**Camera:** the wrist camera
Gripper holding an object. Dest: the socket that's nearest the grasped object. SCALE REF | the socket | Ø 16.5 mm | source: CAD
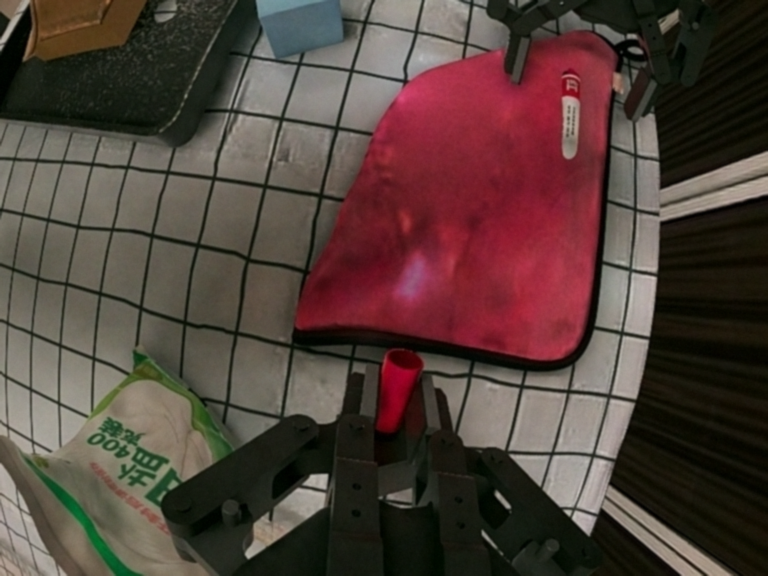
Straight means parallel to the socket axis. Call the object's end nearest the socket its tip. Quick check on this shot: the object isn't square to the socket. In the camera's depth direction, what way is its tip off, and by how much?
Toward the camera, 5°
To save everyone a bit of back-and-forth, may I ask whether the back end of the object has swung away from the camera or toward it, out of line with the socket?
Away
